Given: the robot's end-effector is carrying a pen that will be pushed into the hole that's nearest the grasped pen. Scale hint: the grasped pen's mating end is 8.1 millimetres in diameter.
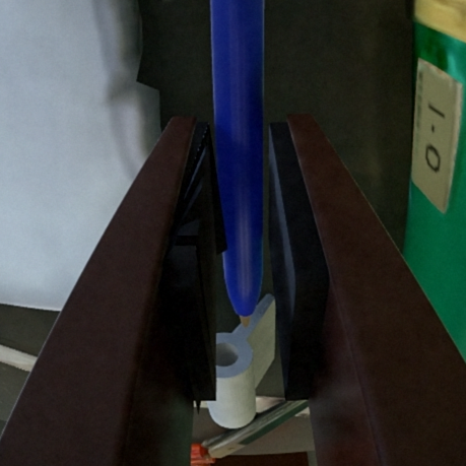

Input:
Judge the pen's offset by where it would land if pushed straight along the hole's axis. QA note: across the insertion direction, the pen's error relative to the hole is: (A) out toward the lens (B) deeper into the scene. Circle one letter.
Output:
A
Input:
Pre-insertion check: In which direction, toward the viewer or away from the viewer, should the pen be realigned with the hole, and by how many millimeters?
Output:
Away from the viewer, 5.6 mm
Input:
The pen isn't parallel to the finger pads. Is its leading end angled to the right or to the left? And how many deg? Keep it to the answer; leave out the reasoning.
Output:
0°
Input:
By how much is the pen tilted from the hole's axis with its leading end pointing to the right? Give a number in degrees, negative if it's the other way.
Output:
-1
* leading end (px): (245, 328)
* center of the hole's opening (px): (223, 354)
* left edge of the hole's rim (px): (208, 355)
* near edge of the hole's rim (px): (224, 366)
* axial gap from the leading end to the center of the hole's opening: 20.2 mm
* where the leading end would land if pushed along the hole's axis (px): (248, 367)
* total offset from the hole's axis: 8.7 mm
